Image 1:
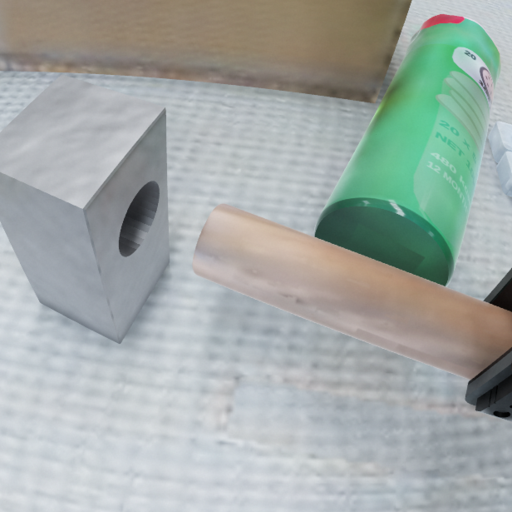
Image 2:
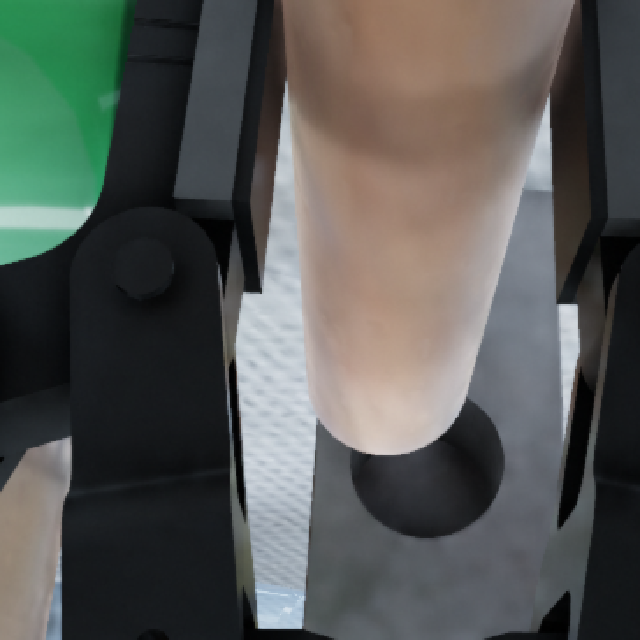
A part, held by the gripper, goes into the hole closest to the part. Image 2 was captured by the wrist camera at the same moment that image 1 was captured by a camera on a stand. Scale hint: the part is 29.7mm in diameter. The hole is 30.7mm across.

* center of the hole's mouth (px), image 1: x=139, y=219
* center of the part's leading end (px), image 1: x=207, y=237
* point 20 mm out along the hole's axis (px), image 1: x=187, y=239
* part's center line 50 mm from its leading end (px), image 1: x=329, y=285
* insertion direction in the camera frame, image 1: [-0.91, -0.36, 0.19]
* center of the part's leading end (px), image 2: x=387, y=379
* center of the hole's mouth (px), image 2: x=427, y=460
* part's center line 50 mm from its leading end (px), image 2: x=398, y=279
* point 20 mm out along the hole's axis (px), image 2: x=433, y=429
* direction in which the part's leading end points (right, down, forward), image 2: [-0.12, 0.51, 0.85]
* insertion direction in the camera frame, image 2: [-0.11, 0.53, 0.84]
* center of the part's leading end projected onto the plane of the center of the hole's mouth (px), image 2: x=384, y=420
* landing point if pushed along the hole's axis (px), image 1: x=152, y=215
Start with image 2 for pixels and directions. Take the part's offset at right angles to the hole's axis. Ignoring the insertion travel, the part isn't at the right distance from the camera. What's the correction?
Bring it closer to the camera.
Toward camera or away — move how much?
7.0 mm toward the camera.
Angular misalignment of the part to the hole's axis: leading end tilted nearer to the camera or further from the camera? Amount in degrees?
further, 1°
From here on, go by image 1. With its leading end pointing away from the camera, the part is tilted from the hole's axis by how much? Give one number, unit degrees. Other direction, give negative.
1
